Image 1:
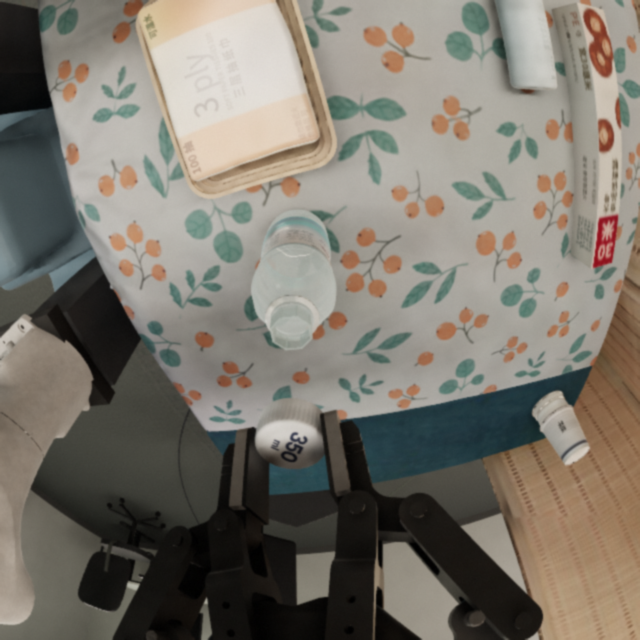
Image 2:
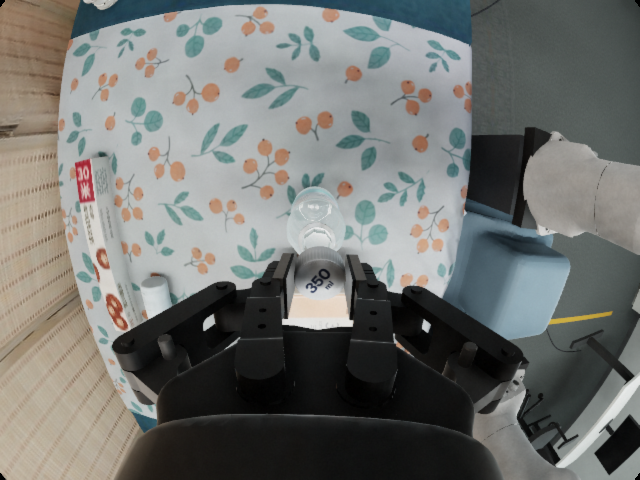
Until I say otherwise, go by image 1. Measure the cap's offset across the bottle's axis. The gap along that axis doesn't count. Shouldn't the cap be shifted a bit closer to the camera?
Yes
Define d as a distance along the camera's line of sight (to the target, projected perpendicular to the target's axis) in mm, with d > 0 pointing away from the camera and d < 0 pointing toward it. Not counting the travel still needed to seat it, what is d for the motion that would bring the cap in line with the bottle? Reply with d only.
-6.8
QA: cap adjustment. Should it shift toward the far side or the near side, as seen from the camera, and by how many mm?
Near side, 6.8 mm
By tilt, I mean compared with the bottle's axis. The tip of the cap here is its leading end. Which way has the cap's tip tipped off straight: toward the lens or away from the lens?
Away from the lens, by 9.7°.
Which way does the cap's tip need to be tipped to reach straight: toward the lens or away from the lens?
Toward the lens, by 9.7°.
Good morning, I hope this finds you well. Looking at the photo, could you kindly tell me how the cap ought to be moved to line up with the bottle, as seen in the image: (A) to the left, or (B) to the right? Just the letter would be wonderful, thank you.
A
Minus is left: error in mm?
2.5 mm
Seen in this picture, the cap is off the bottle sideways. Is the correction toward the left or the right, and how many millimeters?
Toward the left, 2.5 mm
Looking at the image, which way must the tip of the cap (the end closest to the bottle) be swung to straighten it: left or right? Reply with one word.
left
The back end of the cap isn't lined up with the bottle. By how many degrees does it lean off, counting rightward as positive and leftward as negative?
-3.7°
